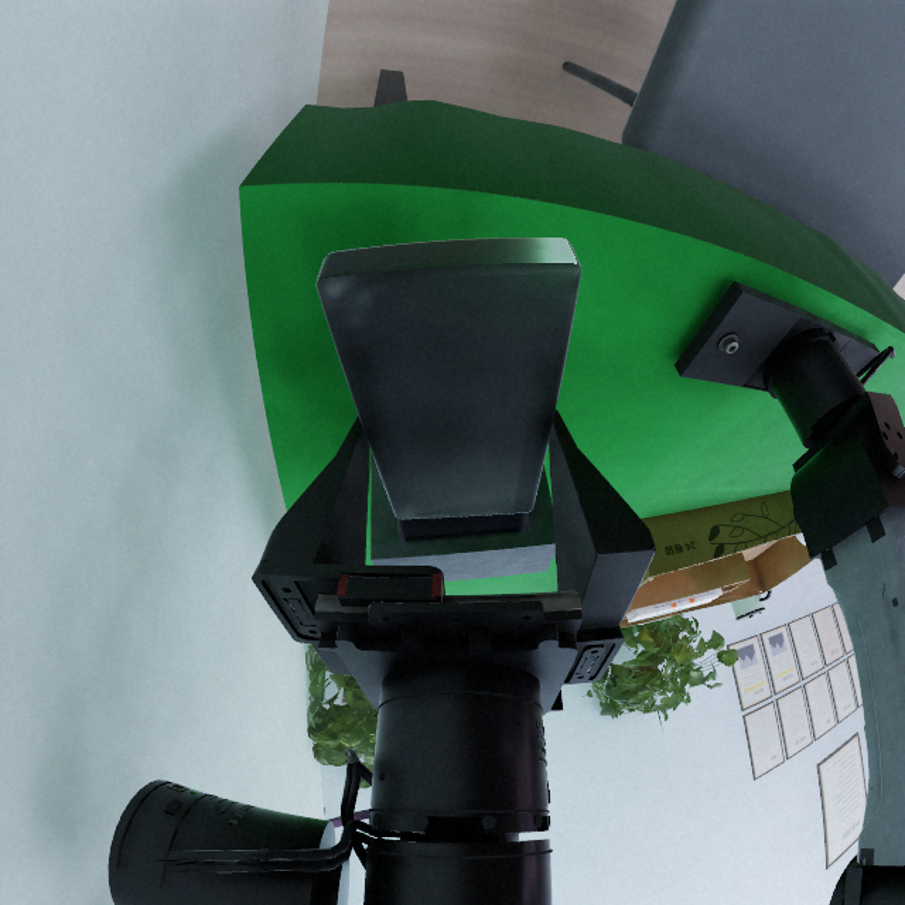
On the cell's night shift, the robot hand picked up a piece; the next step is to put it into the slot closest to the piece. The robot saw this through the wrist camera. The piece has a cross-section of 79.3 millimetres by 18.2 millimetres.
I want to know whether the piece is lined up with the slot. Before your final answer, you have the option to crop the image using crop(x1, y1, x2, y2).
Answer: crop(300, 150, 730, 580)
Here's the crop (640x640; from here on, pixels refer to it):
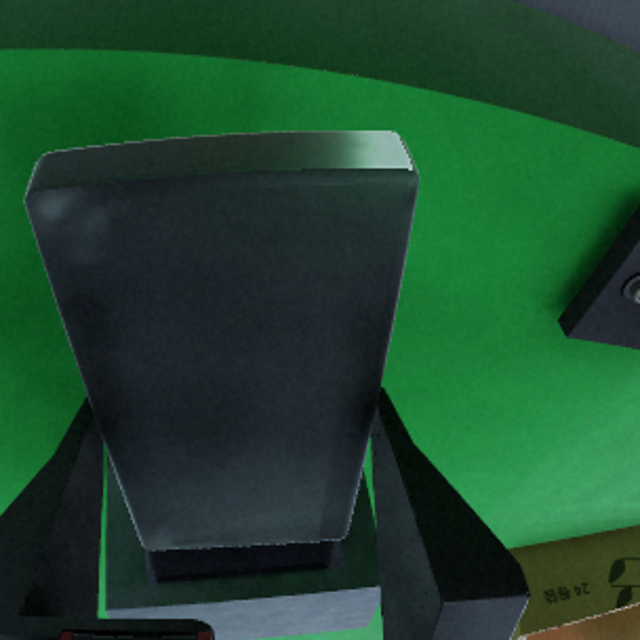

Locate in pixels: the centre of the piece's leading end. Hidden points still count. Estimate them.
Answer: (244, 527)

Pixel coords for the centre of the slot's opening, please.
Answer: (243, 554)

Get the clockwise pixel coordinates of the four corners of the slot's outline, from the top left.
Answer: (145, 539), (337, 523), (344, 567), (146, 583)

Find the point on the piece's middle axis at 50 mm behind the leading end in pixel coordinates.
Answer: (239, 458)

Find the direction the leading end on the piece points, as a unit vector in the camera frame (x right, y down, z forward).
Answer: [0.05, 0.55, 0.84]

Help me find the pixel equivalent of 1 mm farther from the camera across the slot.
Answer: 2.2

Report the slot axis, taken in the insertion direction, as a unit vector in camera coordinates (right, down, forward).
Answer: [0.03, 0.55, 0.84]

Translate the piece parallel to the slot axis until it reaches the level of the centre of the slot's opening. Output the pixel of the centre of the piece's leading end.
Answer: (244, 546)

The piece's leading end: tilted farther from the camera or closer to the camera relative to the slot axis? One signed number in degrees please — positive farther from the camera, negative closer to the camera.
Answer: 0

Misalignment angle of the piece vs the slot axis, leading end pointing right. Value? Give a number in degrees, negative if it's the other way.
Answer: 1

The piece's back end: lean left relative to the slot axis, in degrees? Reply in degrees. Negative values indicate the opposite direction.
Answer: 1

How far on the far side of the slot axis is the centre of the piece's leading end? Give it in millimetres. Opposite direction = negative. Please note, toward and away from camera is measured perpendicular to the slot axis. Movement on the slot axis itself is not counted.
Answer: 3
